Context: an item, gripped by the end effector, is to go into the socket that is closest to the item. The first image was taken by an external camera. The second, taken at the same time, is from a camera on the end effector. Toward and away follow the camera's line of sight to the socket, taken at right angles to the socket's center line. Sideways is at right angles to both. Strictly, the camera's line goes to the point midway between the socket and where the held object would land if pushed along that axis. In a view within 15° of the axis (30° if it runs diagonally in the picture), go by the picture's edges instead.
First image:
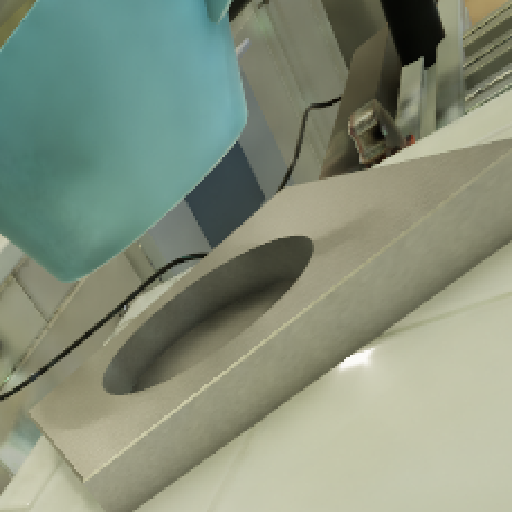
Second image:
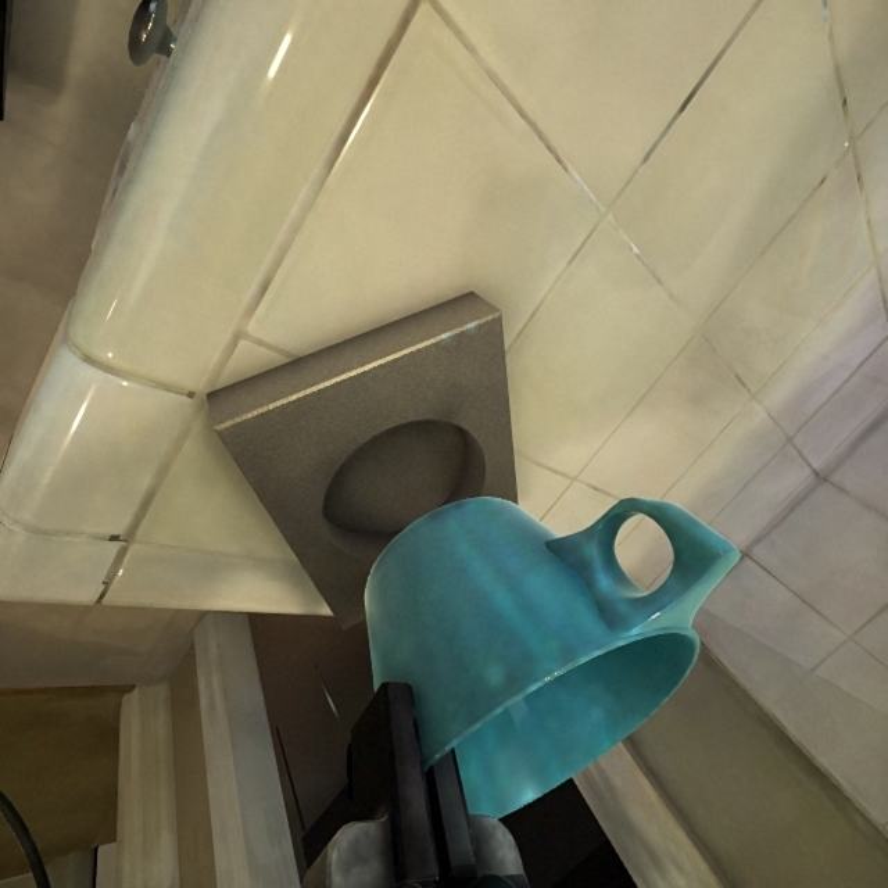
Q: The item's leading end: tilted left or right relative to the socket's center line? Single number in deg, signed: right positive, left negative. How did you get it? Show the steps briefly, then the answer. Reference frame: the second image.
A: Leading end at (453, 565)
50 mm back along its center line: (527, 692)
If it were straight, that would be at (531, 690)
The difference has a component of 4.5 px left
At about 3.47 px/mm, that's 4.5 / 3.47 = 1.3 mm
Its rear end leans asin(1.3 / 50) = 1° that way, so its leading end points right
Answer: 1
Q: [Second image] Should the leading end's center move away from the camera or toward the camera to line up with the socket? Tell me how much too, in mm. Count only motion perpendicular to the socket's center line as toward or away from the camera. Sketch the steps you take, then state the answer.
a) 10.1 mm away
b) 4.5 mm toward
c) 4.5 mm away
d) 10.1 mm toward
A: The second image: leading end at (453, 565), socket at (410, 495)
The first image: leading end at (146, 211), socket at (194, 319)
Let g be the gap along the axis, d the offset away from the second image's camera, and s the offset to the right in the second image
s ≈ -0.3 mm
In the second image it looks 29.5 mm out along the axis: 0.74 g + 0.67 d = 29.5
In the first image it looks 42.1 mm out along the axis: 0.94 g - 0.15 d - 0.31 s = 42.1
Solving: g = 44.0 mm, d = -4.5 mm
Answer: c
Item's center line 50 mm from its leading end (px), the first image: (67, 77)
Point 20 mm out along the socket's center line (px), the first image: (168, 277)
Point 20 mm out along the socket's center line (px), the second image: (430, 526)
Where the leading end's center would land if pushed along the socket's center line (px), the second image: (406, 489)
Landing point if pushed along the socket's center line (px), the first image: (204, 310)
